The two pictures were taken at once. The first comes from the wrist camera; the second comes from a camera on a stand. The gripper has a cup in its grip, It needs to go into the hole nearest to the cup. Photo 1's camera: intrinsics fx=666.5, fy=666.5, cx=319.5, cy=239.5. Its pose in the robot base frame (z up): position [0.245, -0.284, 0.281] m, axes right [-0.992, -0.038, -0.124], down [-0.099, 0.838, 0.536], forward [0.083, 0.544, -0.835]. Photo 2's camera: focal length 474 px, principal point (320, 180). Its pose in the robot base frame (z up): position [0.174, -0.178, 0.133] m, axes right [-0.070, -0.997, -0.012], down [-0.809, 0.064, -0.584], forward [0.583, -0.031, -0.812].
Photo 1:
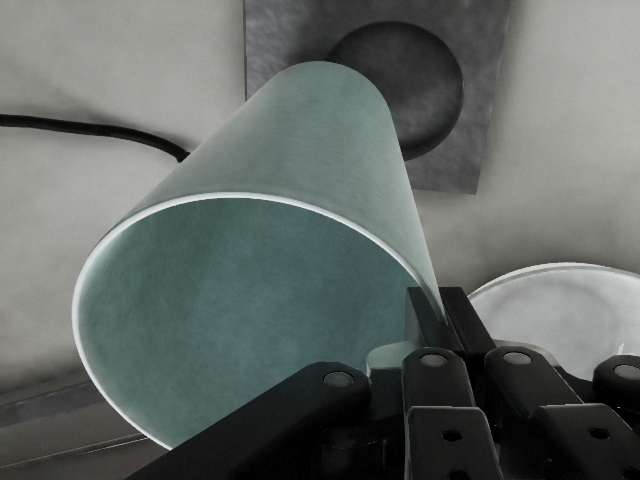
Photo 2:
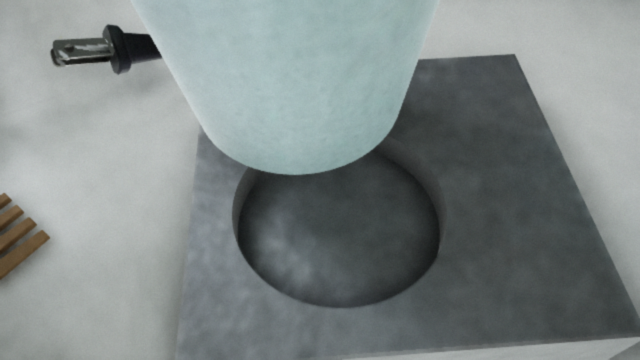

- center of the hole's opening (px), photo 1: (388, 96)
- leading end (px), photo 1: (321, 129)
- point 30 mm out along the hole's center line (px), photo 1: (385, 125)
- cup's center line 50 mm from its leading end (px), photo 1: (304, 191)
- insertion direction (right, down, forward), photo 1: [0.12, -0.54, 0.83]
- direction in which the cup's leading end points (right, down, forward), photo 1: [0.12, -0.55, 0.83]
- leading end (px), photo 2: (299, 97)
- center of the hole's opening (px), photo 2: (338, 204)
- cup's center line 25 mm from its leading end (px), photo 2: (293, 21)
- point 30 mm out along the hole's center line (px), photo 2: (341, 134)
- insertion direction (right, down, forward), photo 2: [0.01, 0.58, 0.81]
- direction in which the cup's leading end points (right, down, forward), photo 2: [0.02, 0.58, 0.82]
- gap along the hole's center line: 18.1 mm
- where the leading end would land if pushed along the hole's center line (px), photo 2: (302, 139)
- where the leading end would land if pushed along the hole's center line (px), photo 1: (326, 112)

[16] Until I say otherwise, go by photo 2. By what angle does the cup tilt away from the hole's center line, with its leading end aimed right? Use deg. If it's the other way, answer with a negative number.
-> 1

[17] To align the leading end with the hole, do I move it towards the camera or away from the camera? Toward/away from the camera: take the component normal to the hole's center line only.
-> towards

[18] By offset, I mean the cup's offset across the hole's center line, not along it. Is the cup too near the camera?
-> No

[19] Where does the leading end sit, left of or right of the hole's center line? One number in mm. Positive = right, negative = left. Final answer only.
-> -10.4
